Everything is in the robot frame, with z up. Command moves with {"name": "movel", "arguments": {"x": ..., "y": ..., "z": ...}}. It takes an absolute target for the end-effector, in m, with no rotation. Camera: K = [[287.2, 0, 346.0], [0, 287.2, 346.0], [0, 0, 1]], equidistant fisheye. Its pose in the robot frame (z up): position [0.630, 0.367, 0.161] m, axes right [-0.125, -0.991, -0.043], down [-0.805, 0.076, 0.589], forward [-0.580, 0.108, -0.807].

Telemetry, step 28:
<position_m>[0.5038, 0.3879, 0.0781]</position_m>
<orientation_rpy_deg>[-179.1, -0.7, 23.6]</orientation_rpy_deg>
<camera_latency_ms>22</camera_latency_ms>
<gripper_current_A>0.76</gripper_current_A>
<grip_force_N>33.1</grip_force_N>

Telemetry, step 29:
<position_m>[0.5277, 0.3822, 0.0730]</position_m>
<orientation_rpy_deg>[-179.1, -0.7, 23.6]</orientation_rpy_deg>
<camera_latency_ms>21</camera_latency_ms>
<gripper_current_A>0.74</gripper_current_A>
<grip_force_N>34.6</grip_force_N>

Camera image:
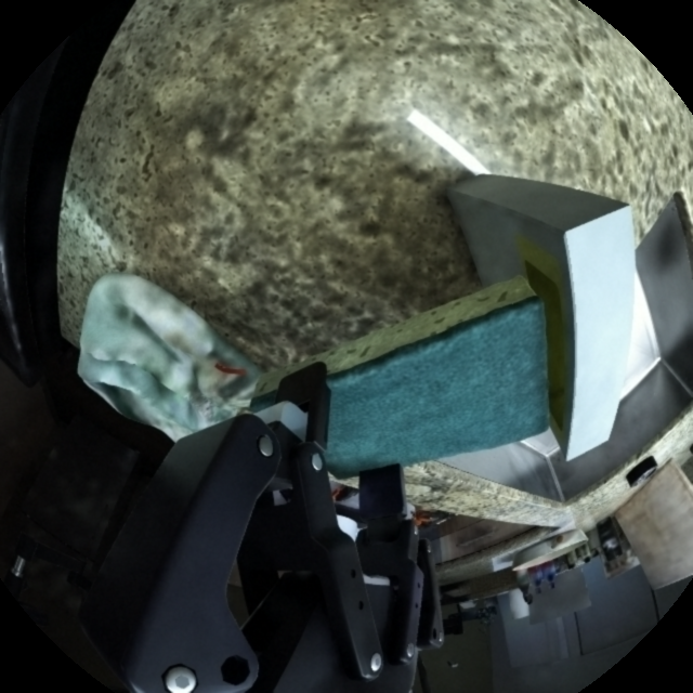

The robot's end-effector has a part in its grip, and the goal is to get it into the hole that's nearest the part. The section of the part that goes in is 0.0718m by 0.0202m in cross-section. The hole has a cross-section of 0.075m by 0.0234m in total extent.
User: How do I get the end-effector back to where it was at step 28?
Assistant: {"name": "movel", "arguments": {"x": 0.5038, "y": 0.3879, "z": 0.0781}}

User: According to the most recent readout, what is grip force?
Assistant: 34.6 N
